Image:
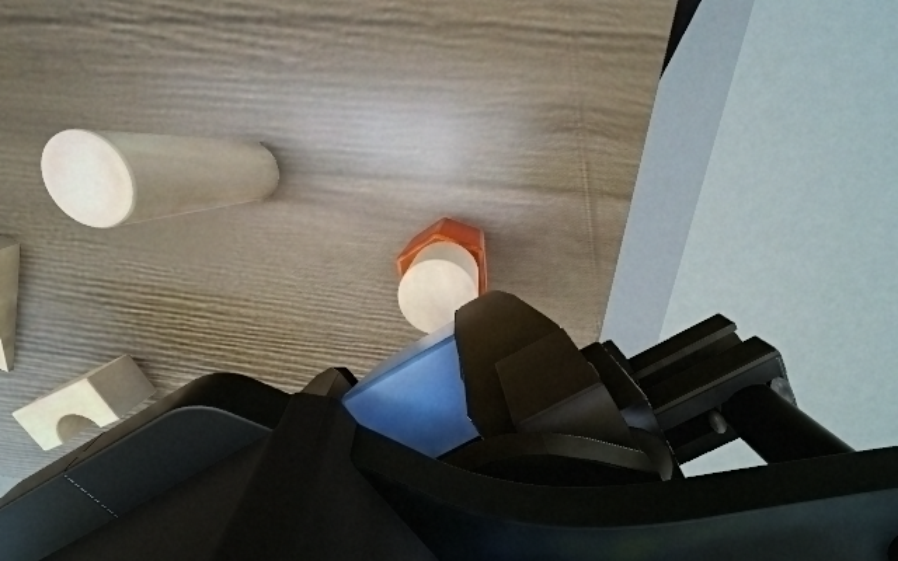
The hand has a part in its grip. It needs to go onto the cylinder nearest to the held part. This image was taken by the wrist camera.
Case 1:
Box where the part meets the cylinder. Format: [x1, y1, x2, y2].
[290, 170, 680, 560]
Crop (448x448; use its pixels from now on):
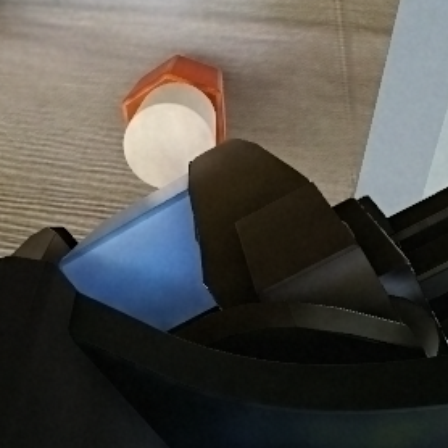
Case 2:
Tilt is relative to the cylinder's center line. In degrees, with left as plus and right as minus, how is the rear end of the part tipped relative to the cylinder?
+5°
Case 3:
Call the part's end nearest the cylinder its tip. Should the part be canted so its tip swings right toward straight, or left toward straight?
Left
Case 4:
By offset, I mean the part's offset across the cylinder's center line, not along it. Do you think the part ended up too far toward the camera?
No
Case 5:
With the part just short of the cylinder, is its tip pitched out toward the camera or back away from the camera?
Back away from the camera
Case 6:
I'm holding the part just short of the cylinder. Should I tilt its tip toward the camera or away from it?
Toward the camera.
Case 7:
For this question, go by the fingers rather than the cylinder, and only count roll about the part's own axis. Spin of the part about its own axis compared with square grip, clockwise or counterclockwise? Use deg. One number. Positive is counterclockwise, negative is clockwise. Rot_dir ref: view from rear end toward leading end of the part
1
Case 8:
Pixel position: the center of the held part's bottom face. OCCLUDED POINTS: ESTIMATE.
(179, 244)
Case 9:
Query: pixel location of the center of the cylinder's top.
(168, 148)
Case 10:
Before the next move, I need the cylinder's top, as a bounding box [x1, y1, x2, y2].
[122, 103, 214, 190]
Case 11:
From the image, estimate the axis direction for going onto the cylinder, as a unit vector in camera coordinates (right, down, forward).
[0.08, -0.31, 0.95]
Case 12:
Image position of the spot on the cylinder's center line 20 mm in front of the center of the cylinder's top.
(160, 174)
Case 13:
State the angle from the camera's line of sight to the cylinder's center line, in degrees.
22
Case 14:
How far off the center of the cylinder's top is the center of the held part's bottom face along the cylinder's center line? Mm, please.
36.9 mm
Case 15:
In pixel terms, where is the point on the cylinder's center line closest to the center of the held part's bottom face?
(151, 204)
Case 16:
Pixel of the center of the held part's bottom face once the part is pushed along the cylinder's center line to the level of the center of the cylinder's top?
(189, 179)
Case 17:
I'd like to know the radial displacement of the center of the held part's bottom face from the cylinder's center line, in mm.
12.3
